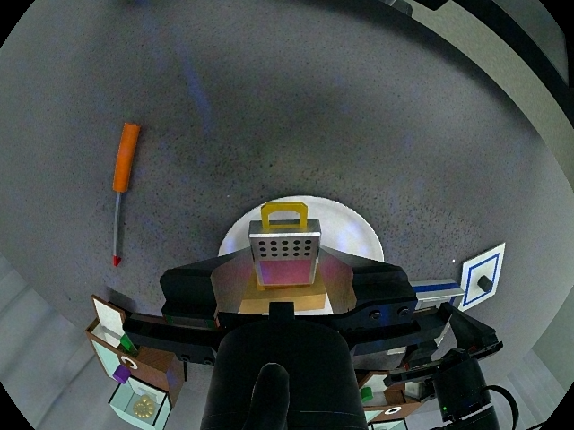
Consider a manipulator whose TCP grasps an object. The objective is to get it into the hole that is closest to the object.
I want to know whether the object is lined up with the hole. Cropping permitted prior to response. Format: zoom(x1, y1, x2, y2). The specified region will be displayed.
zoom(200, 180, 340, 320)
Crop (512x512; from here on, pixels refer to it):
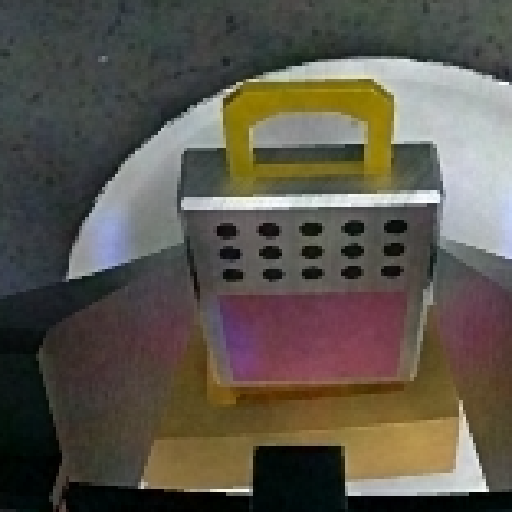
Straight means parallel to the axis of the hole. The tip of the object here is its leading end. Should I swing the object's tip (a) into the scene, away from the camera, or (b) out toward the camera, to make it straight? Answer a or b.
a
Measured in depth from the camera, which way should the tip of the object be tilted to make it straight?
Away from the camera
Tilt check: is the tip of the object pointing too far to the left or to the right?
left
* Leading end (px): (314, 360)
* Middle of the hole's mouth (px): (305, 368)
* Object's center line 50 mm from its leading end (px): (311, 236)
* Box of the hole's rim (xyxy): [207, 328, 408, 405]
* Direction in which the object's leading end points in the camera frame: [0.01, 0.72, 0.69]
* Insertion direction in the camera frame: [0.11, 0.62, 0.77]
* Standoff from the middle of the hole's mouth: 4.9 mm
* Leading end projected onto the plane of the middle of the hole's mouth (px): (316, 367)
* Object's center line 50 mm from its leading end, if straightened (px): (286, 264)
